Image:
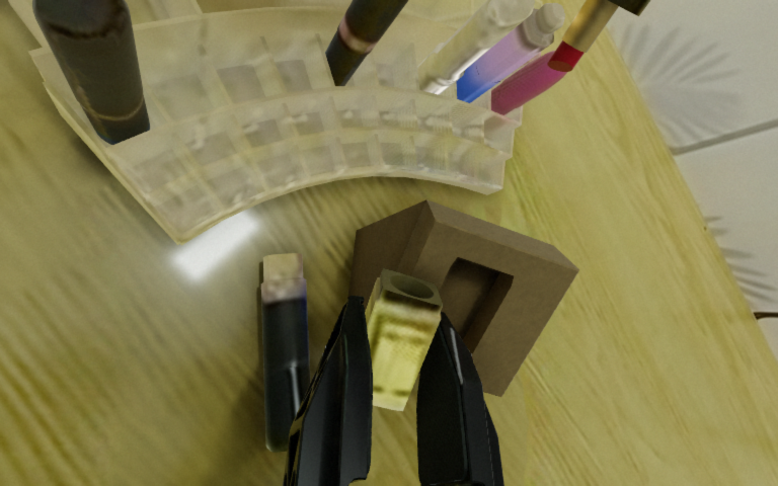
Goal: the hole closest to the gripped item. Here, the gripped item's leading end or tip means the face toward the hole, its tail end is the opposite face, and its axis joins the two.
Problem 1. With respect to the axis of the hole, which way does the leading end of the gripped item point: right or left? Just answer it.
left

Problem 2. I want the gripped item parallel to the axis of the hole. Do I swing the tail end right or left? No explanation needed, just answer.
left

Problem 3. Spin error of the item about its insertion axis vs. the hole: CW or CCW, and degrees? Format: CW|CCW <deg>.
CCW 2

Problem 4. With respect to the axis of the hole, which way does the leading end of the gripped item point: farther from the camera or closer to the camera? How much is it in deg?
farther, 5°

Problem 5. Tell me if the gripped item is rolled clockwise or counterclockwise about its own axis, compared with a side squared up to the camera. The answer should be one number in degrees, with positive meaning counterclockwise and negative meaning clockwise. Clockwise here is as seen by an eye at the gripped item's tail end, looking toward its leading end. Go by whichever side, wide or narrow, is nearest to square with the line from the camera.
-24

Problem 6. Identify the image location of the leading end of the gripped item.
x=390, y=323

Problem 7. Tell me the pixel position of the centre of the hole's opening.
x=461, y=314

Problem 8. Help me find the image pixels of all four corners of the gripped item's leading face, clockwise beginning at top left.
x=380, y=266, x=436, y=283, x=400, y=375, x=347, y=361

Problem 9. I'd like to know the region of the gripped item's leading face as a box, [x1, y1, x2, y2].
[347, 266, 436, 375]

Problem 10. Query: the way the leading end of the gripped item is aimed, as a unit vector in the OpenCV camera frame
[-0.05, -0.29, 0.96]

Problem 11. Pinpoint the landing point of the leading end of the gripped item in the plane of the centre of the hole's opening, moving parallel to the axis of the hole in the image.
x=390, y=317

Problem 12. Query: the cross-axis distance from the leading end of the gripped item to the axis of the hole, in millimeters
27 mm
